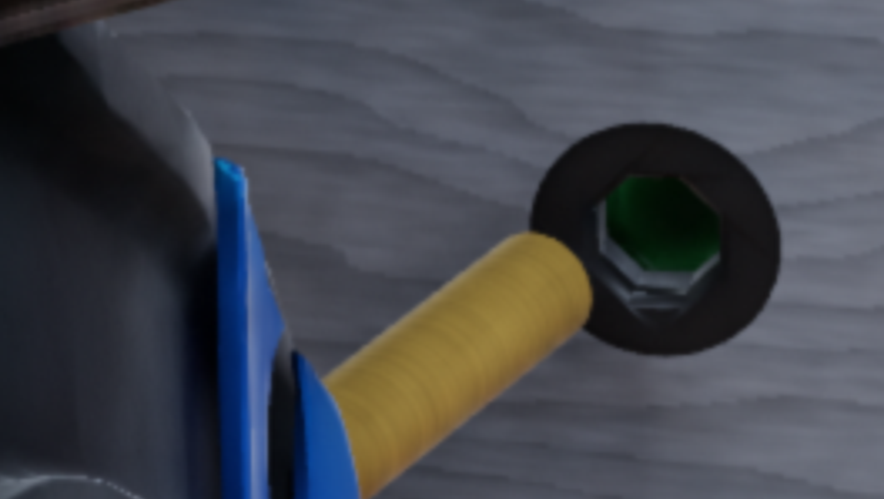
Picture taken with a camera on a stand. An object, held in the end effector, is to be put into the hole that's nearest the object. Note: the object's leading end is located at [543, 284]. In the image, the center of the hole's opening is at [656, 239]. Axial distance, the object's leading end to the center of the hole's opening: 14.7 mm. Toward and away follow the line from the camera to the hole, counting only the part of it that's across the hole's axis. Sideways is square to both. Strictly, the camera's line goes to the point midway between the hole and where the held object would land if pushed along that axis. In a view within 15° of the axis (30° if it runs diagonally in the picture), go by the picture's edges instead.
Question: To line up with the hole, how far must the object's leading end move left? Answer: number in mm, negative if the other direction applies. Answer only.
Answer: -5.5
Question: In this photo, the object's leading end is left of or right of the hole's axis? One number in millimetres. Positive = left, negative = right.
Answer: 5.5
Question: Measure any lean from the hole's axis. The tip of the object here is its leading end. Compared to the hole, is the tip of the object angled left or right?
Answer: Right.
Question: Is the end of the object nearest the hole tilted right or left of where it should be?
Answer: right
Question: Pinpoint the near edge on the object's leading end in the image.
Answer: [564, 239]
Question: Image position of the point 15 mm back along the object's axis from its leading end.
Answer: [438, 366]
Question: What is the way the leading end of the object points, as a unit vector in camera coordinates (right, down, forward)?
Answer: [0.38, -0.37, 0.84]
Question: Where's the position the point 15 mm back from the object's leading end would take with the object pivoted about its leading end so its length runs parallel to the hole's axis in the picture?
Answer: [493, 377]
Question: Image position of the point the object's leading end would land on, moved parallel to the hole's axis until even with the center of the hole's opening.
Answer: [589, 198]
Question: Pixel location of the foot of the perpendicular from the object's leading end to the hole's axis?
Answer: [612, 326]
